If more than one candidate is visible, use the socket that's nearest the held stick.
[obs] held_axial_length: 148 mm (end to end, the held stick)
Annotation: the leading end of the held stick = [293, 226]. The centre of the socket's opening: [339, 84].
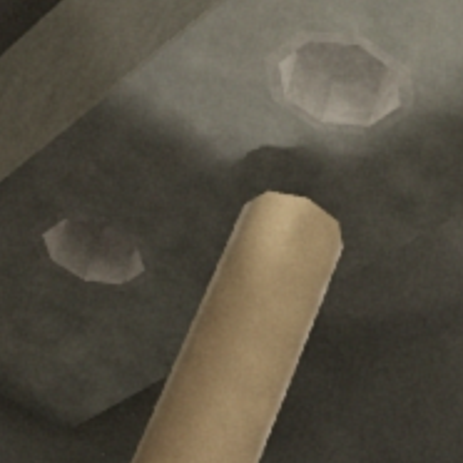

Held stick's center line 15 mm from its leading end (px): [244, 342]
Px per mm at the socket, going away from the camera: 6.3
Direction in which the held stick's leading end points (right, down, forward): [0.35, -0.77, 0.53]
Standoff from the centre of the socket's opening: 15.9 mm
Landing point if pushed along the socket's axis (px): [326, 110]
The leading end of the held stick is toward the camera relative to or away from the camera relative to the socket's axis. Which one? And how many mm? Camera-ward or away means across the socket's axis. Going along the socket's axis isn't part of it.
4.7 mm away
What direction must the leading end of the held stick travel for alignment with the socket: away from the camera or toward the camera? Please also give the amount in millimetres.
4.7 mm toward
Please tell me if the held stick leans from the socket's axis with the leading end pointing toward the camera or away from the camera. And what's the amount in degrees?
1 degree toward
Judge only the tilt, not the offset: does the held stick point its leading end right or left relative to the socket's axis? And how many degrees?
5 degrees right
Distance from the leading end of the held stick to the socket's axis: 4.7 mm
